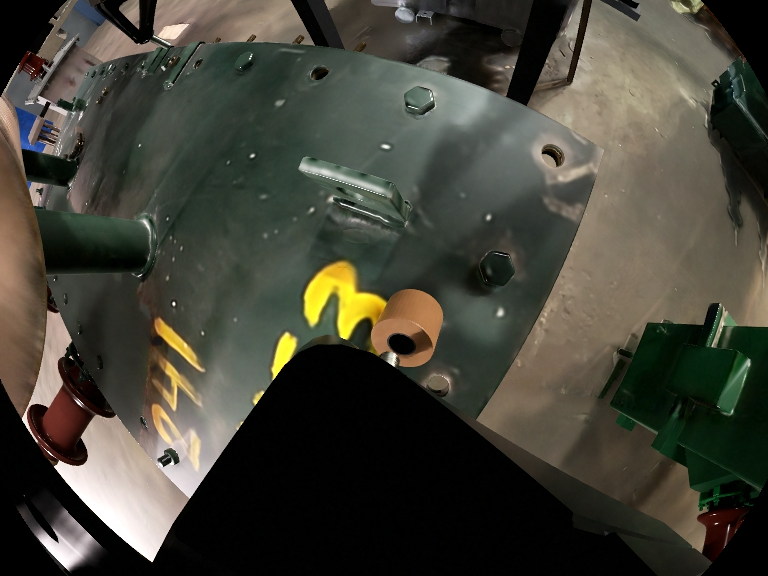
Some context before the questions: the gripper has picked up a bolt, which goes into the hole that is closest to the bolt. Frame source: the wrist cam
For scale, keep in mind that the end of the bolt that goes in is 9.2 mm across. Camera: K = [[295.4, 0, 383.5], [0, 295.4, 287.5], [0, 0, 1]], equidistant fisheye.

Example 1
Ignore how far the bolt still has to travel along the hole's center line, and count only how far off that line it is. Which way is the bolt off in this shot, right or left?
It's off to the left.
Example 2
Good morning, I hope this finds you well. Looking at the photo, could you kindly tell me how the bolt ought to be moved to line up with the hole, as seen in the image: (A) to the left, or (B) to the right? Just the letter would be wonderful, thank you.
B
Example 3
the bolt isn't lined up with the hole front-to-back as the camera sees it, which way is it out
back, away from the camera
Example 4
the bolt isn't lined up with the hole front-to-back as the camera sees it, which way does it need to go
forward, toward the camera
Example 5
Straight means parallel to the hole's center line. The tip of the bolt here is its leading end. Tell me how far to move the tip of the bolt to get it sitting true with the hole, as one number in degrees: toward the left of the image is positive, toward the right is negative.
-6.8°
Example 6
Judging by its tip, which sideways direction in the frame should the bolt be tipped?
Right
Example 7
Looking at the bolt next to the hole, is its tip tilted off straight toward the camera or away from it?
Its tip is tilted off away from the camera.
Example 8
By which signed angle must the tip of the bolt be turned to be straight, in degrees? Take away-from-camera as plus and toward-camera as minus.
-20.2°
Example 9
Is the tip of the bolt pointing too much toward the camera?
No
